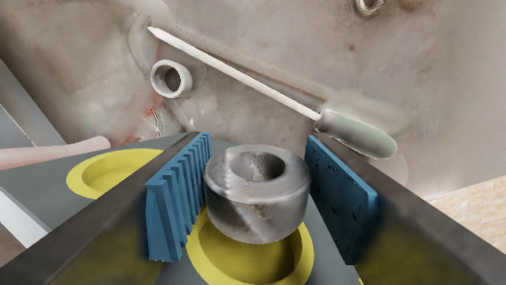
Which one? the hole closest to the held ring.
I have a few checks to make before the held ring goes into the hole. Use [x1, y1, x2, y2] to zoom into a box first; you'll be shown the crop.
[130, 95, 320, 285]
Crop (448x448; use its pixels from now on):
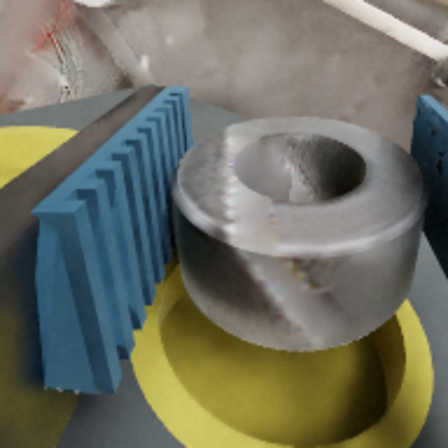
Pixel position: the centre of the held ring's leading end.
[296, 245]
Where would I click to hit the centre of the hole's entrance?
[285, 306]
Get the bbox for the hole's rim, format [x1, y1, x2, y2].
[159, 230, 405, 446]
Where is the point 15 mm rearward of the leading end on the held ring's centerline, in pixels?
[299, 177]
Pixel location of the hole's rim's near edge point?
[250, 437]
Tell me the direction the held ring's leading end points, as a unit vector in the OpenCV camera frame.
[-0.02, 0.93, 0.38]
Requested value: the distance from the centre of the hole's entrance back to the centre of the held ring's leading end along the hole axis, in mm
8 mm
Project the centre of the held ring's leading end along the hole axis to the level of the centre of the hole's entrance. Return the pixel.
[287, 279]
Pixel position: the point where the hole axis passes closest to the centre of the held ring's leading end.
[296, 270]
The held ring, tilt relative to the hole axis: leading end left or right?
Right
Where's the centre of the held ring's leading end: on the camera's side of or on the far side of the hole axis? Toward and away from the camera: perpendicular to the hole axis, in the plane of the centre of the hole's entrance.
Far side
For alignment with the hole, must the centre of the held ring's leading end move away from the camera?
No
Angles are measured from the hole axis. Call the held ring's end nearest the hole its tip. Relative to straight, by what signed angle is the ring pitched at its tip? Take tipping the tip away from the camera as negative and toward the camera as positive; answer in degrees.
-6°
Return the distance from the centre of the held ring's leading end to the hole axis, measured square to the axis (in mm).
7 mm
